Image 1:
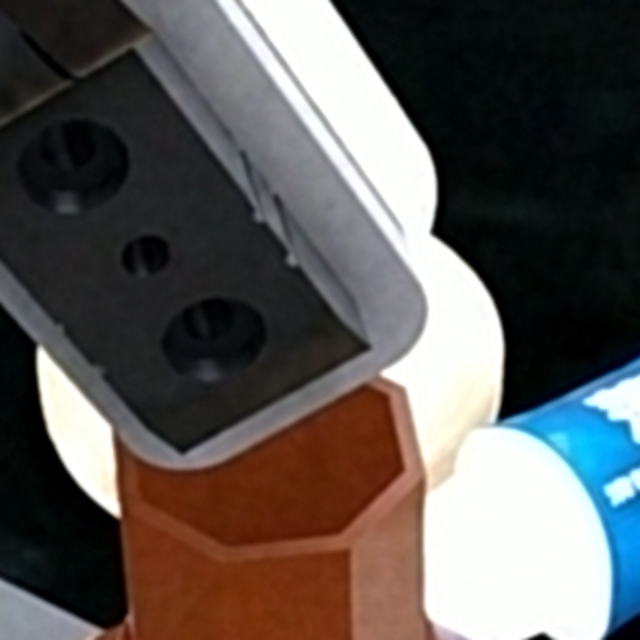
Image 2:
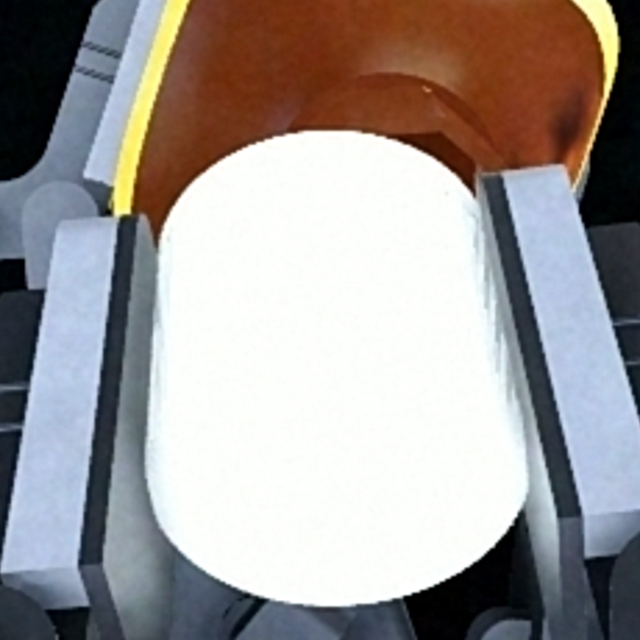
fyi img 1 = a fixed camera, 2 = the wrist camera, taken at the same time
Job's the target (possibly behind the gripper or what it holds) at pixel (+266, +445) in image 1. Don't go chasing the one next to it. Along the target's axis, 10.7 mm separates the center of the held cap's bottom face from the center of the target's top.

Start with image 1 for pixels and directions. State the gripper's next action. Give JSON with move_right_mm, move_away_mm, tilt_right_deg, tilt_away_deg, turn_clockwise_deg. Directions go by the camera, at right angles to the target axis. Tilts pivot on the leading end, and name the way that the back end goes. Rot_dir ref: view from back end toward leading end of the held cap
{"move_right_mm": 0.3, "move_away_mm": -7.8, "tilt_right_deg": 27, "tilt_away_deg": 2, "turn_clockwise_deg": 0}

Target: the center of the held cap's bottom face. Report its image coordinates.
[252, 260]

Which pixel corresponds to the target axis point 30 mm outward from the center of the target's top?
[250, 111]

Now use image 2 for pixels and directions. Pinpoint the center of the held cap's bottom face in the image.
[324, 264]

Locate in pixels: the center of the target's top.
[403, 234]

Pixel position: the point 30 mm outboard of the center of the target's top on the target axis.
[437, 324]

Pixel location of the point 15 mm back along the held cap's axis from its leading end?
[332, 389]

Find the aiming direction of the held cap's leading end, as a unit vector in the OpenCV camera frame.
[-0.02, -0.57, 0.82]

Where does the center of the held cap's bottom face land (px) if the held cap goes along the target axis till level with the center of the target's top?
[320, 236]

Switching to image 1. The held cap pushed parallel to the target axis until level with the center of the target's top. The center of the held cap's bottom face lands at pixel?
[258, 371]
